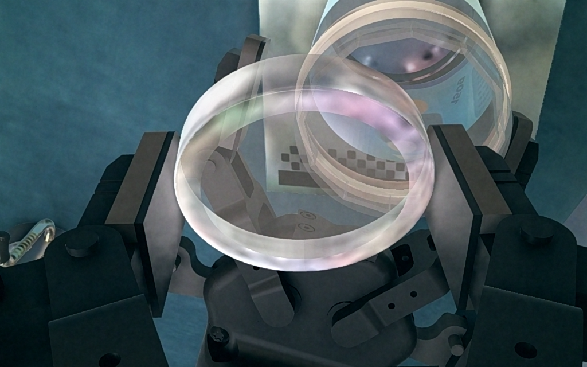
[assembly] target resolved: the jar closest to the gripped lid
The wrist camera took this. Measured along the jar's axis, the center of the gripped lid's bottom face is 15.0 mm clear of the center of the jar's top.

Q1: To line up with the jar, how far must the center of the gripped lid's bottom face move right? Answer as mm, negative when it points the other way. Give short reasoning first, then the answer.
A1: Leading end at [303, 159], jar at [399, 128]
Gap along the axis ≈ 15.0 mm
Pushed straight on, it lands at [311, 129]
Its miss has a component of 87.2 px left
Scale that way ≈ 4.11 px/mm
Offset = 87.2 / 4.11 = 21.2 mm
Answer: 21.2
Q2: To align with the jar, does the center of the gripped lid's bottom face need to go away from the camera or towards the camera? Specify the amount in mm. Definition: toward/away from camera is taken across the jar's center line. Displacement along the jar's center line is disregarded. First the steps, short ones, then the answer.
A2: Leading end at [303, 159], jar at [399, 128]
Gap along the axis ≈ 15.0 mm
Pushed straight on, it lands at [311, 129]
Its miss has a component of 10.9 px away from the camera
Scale that way ≈ 3.65 px/mm
Offset = 10.9 / 3.65 = 3.0 mm
Answer: 3.0 mm towards
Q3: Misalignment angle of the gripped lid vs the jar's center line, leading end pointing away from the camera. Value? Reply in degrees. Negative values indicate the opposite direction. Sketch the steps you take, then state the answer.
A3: Leading end at [303, 159]
10 mm back along its center line: [305, 191]
If it were straight, that would be at [297, 183]
The difference has a component of 7.4 px away from the camera
At about 3.9 px/mm, that's 7.4 / 3.9 = 1.9 mm
Its back end leans asin(1.9 / 10) = 11° that way, so its leading end points towards the camera
Answer: -11
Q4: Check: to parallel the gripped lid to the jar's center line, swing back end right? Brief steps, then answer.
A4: Leading end at [303, 159]
10 mm back along its center line: [305, 191]
If it were straight, that would be at [297, 183]
The difference has a component of 8.3 px right
At about 4.67 px/mm, that's 8.3 / 4.67 = 1.8 mm
Its back end leans asin(1.8 / 10) = 10° that way, so its leading end points left
Answer: No
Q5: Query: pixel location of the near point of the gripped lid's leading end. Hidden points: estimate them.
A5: [314, 53]
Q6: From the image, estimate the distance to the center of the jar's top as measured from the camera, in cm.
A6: 14.8 cm
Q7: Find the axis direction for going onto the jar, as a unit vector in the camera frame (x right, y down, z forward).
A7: [0.15, -0.54, 0.83]
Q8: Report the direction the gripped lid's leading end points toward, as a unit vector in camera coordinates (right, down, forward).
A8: [-0.02, -0.70, 0.71]
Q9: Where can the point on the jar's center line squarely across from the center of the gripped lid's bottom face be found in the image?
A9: [399, 160]
